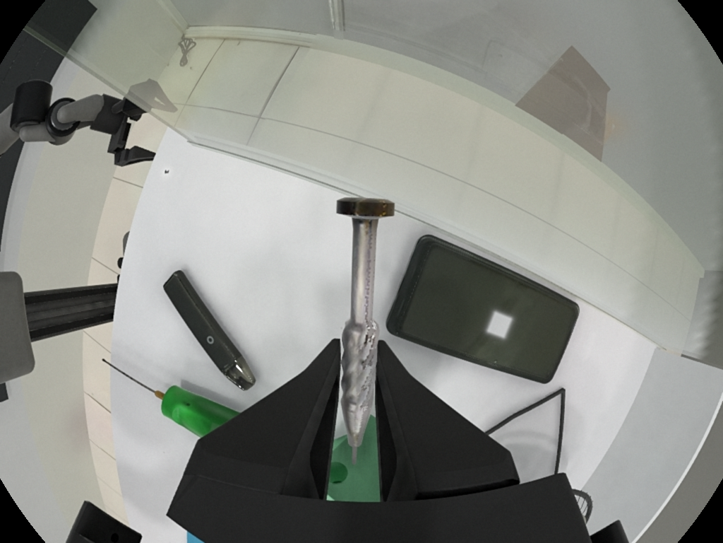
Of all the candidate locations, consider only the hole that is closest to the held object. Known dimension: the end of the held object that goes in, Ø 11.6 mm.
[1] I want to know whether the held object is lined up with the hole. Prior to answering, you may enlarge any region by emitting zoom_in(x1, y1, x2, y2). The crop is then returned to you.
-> zoom_in(310, 420, 420, 530)
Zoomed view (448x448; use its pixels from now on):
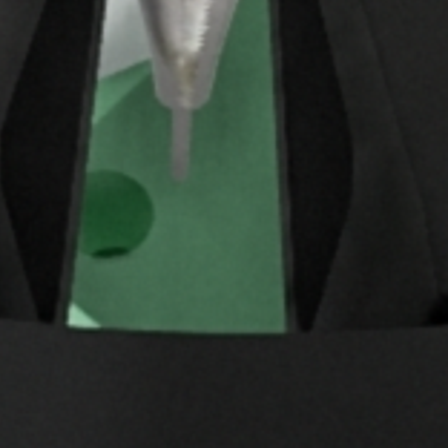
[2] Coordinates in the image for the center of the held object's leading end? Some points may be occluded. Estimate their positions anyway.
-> (179, 175)
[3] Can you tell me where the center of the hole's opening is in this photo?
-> (103, 213)
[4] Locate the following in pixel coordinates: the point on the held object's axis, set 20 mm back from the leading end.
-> (183, 80)
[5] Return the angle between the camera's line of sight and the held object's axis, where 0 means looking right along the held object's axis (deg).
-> 36
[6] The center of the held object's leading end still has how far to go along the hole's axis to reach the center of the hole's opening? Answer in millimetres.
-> 1.1 mm
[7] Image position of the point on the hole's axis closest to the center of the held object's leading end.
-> (103, 211)
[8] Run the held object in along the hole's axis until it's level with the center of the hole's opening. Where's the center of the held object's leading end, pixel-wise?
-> (179, 177)
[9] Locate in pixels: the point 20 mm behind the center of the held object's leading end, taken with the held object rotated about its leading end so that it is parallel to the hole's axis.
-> (179, 117)
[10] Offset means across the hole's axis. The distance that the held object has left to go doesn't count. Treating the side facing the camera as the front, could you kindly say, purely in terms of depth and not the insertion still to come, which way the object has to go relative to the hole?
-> Toward the front
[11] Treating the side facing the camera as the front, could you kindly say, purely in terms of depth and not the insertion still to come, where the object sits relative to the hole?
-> Behind it
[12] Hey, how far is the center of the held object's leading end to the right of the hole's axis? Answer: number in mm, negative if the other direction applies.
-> 9.9
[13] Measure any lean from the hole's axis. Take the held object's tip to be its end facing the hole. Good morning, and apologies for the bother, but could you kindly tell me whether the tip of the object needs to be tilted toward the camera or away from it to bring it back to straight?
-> Away
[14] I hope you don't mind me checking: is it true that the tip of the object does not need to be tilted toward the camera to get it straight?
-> Yes
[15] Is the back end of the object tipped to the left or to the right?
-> right
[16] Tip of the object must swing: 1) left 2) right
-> 2
